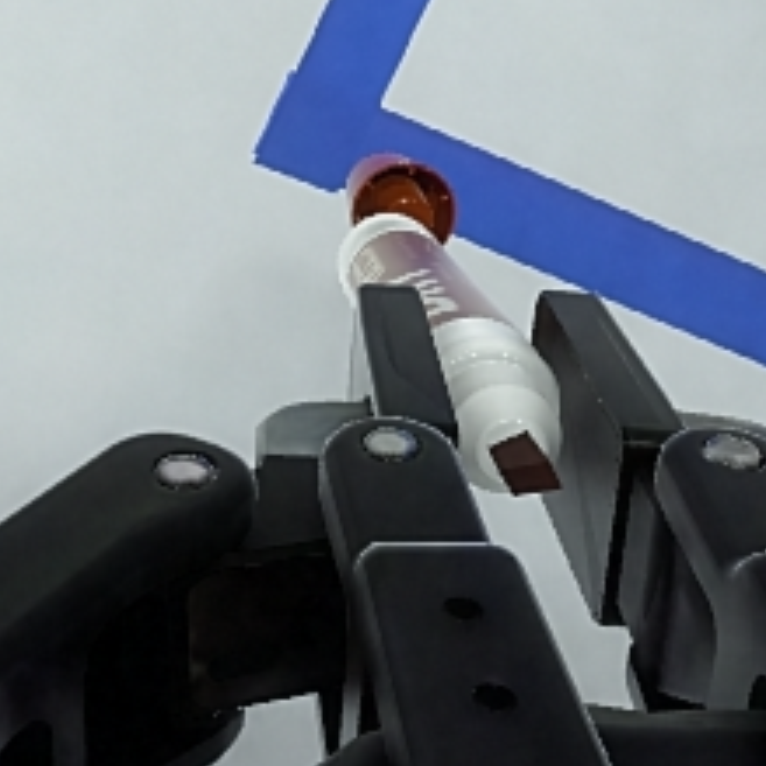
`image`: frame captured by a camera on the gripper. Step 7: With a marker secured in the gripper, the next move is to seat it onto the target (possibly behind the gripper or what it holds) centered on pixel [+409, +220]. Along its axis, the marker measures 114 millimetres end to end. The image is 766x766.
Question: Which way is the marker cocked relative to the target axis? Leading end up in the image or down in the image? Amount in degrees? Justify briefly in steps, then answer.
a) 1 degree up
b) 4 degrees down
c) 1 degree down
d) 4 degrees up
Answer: Leading end at (387, 263)
50 mm back along its center line: (431, 328)
If it were straight, that would be at (446, 353)
The difference has a component of 24.7 px up in the image
At about 6.78 px/mm, that's 24.7 / 6.78 = 3.6 mm
Its back end leans asin(3.6 / 50) = 4° that way, so its leading end points down in the image
So: b
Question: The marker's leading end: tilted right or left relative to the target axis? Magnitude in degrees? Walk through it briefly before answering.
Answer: Leading end at (387, 263)
50 mm back along its center line: (431, 328)
If it were straight, that would be at (446, 353)
The difference has a component of 16.2 px left
At about 7.08 px/mm, that's 16.2 / 7.08 = 2.3 mm
Its back end leans asin(2.3 / 50) = 3° that way, so its leading end points right
So: right, 3 degrees
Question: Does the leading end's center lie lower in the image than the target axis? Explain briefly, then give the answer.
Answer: Leading end at (387, 263), target at (409, 220)
Gap along the axis ≈ 3.0 mm
Pushed straight on, it lands at (385, 259)
Its miss has a component of 38.0 px down in the image
Scale that way ≈ 5.48 px/mm
Offset = 38.0 / 5.48 = 6.9 mm
So: yes
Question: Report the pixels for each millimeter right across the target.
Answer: 5.6
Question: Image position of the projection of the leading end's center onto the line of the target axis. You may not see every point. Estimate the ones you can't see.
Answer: (412, 224)
